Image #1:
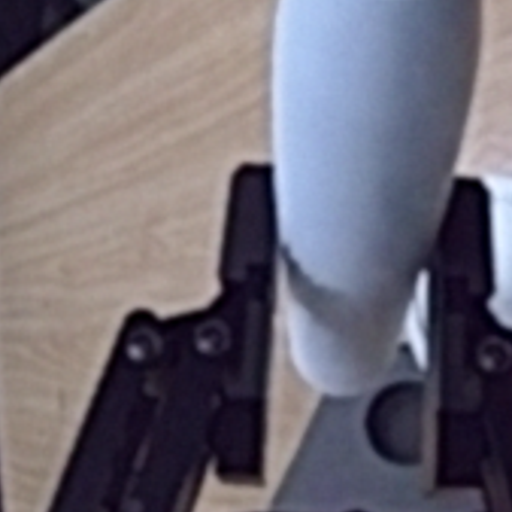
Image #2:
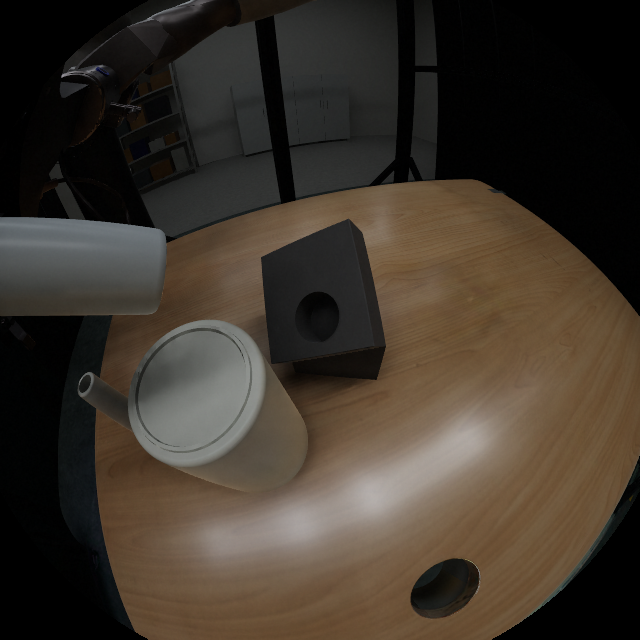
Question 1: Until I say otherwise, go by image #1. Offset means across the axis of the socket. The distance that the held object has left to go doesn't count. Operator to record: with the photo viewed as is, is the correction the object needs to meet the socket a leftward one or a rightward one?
Rightward
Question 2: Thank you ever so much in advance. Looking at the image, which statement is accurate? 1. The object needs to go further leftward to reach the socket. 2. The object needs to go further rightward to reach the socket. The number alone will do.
2
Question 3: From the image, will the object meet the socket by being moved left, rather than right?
No
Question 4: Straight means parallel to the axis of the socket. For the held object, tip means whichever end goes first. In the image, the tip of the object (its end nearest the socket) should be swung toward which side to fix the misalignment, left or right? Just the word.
right
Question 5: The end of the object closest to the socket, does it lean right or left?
It leans left.
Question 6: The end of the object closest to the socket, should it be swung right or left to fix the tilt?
It should be swung right.
